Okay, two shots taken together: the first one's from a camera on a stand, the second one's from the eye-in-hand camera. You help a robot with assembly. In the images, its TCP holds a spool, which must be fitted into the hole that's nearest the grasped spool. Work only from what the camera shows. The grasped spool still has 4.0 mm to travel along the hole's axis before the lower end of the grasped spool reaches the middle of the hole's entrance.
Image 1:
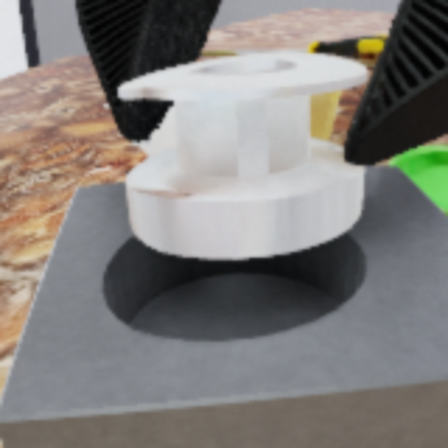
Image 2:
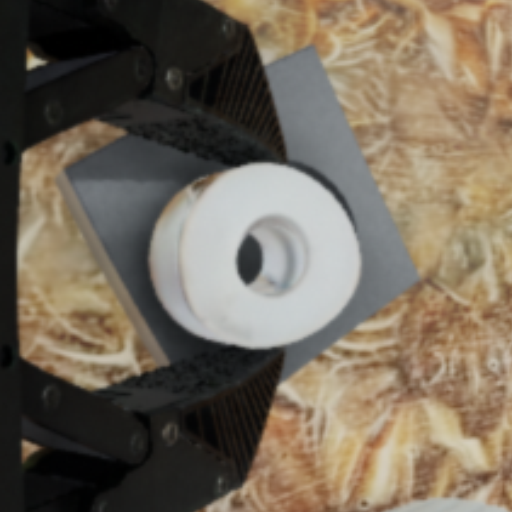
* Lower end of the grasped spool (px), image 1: [241, 202]
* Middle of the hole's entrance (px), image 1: [229, 259]
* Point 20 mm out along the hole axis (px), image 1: [224, 163]
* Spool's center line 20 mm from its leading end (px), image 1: [238, 116]
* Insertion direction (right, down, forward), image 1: [0.03, 0.79, 0.61]
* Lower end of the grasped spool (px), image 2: [235, 260]
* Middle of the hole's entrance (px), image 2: [285, 242]
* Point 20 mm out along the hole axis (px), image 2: [312, 241]
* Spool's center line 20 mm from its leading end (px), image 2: [259, 260]
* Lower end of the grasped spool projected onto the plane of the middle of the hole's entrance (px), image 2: [230, 259]
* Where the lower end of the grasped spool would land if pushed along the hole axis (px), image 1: [242, 218]
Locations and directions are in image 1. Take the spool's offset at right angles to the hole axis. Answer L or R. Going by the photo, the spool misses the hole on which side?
R
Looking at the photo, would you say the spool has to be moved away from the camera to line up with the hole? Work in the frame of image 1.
No
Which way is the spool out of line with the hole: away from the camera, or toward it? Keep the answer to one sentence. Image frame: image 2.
It is out of line toward the camera.
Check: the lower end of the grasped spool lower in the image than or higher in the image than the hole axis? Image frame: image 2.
Lower
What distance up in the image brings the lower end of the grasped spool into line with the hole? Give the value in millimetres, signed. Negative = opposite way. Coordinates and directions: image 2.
+5.4
